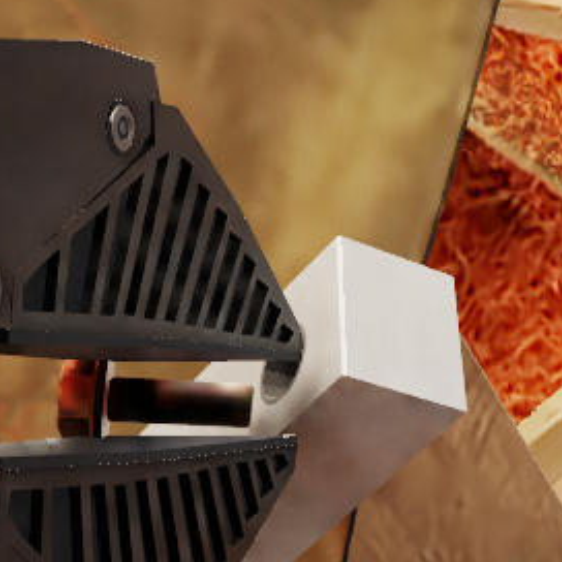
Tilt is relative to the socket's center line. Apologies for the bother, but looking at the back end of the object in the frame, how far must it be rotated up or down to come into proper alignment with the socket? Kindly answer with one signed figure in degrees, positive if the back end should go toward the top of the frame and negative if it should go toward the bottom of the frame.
+15°
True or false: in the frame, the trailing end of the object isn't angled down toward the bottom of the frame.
False
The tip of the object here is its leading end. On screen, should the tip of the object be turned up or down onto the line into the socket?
down
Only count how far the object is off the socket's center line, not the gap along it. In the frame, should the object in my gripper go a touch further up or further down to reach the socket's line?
up
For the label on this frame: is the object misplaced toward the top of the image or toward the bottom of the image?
Bottom
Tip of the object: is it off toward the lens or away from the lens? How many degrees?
Toward the lens, 25°
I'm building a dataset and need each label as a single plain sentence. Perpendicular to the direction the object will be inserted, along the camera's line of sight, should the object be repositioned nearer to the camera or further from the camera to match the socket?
It should be repositioned further from the camera.
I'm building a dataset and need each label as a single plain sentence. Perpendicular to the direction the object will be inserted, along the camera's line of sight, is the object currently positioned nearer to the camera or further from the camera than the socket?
It is positioned nearer to the camera.
